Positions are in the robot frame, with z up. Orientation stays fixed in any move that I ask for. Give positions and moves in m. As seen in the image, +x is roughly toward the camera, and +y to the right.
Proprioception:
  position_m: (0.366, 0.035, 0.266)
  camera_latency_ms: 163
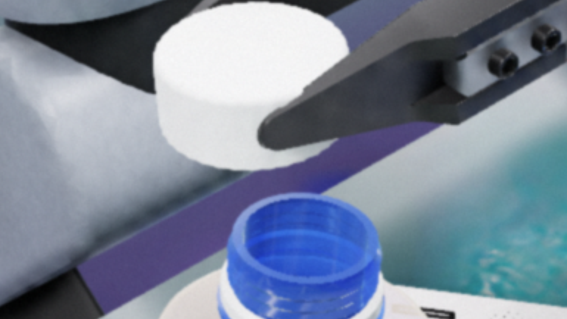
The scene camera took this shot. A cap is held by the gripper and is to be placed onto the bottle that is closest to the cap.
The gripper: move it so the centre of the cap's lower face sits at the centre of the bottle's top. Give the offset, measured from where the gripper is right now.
(0.005, 0.012, -0.024)
